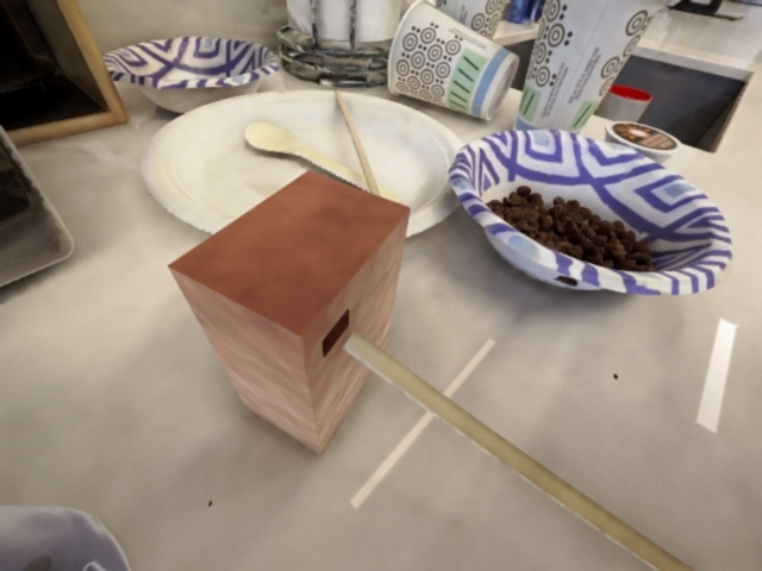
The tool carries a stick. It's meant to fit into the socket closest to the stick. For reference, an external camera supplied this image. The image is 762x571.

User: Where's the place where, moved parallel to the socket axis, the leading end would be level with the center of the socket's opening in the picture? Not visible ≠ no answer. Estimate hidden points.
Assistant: (337, 333)
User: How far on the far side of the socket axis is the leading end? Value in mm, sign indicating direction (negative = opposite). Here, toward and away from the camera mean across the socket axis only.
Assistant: 0.6
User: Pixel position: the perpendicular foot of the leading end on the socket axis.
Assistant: (347, 338)
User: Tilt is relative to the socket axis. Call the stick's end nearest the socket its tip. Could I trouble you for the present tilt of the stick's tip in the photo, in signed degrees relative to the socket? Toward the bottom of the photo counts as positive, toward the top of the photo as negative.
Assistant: -7°
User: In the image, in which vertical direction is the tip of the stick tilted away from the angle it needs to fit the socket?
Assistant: Up
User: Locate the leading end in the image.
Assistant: (348, 338)
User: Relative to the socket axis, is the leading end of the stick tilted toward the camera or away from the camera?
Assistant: Toward
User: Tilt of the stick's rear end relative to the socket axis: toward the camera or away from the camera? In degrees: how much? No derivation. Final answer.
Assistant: Away, 19°
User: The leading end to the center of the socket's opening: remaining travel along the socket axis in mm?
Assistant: 3.2 mm
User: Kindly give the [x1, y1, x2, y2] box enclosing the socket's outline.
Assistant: [321, 307, 349, 358]
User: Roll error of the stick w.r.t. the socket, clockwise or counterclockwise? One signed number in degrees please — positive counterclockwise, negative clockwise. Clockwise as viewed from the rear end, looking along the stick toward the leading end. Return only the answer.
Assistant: 6
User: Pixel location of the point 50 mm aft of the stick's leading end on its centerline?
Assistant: (515, 449)
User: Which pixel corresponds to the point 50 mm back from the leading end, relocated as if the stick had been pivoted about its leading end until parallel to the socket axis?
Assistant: (560, 446)
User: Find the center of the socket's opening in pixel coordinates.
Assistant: (336, 332)
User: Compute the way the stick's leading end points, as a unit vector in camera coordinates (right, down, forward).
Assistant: [-0.83, -0.56, -0.04]
